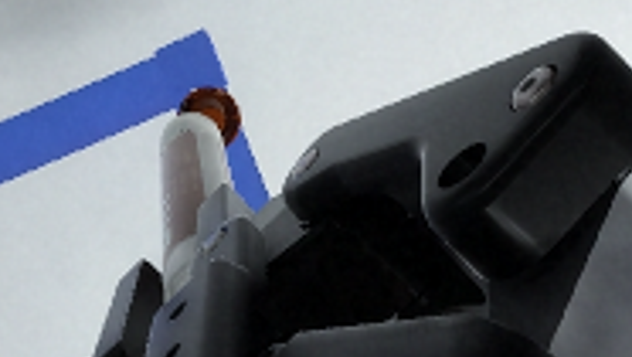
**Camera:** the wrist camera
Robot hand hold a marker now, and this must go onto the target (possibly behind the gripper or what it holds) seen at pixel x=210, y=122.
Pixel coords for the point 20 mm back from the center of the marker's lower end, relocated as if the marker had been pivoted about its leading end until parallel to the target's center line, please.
[193, 156]
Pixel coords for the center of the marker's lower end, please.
[191, 143]
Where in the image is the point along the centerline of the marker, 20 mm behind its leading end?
[194, 167]
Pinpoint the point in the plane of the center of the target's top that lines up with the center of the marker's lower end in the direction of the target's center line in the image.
[190, 140]
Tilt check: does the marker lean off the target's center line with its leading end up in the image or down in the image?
up
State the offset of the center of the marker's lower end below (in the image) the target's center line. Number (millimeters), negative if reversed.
5
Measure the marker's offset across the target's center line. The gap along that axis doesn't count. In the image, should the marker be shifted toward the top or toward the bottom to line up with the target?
Toward the top
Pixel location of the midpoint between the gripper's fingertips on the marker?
[208, 269]
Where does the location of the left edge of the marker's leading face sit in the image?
[159, 143]
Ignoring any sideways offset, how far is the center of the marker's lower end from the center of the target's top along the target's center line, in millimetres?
Unclear from nearly end-on: roughly 0 to 19 mm. A look from the side would settle it.
